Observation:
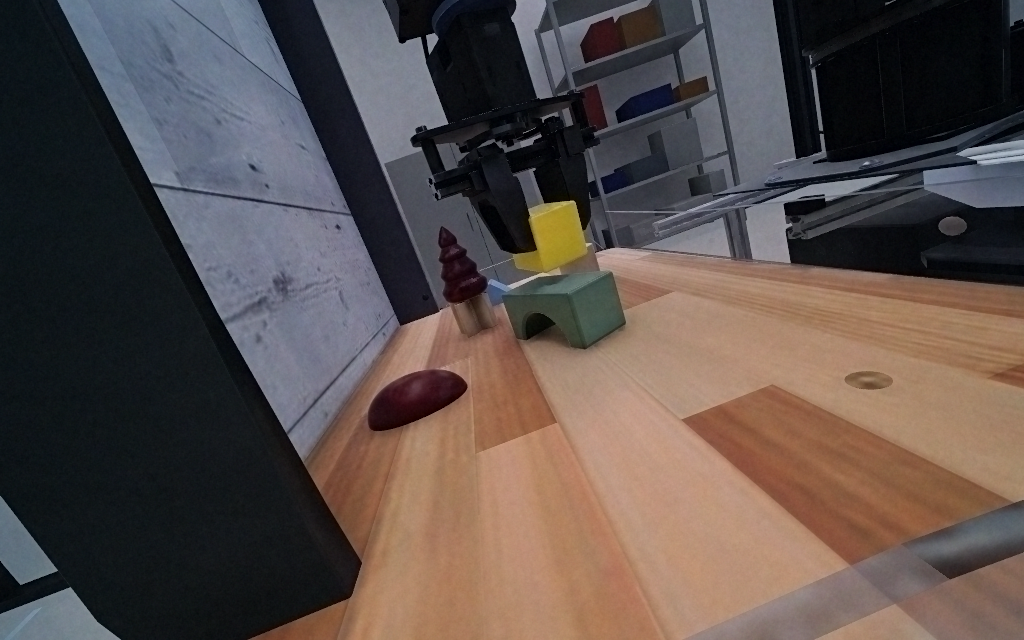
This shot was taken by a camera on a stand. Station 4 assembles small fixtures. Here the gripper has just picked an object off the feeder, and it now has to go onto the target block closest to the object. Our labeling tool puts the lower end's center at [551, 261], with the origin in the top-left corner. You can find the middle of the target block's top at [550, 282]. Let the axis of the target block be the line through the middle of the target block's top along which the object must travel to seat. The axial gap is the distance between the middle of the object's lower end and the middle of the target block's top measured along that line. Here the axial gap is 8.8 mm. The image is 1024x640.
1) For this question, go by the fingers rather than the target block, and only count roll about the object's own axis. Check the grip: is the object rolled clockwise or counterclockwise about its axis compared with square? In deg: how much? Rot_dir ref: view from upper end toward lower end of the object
Clockwise, 2 degrees

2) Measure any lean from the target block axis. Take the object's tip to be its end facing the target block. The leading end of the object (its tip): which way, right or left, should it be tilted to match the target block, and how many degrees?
Right, 3°

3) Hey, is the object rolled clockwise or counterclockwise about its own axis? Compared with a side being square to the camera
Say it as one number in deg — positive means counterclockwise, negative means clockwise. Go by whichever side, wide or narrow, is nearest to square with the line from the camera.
+32

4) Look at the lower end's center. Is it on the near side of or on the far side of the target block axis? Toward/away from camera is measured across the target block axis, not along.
Far side

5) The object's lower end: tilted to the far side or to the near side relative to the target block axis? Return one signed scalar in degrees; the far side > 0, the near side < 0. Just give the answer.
+7

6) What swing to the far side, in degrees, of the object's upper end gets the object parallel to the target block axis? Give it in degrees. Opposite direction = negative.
+7

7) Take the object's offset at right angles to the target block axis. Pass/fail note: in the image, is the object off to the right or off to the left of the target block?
Off to the right

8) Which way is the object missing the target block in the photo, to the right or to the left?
It's missing it to the right.
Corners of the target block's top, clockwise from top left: [499, 294], [538, 276], [612, 269], [567, 292]
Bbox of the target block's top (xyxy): [499, 269, 612, 294]
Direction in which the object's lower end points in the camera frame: [0.28, 0.89, 0.37]
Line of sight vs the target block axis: 79 degrees
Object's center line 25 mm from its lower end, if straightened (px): [537, 217]
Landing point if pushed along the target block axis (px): [556, 276]
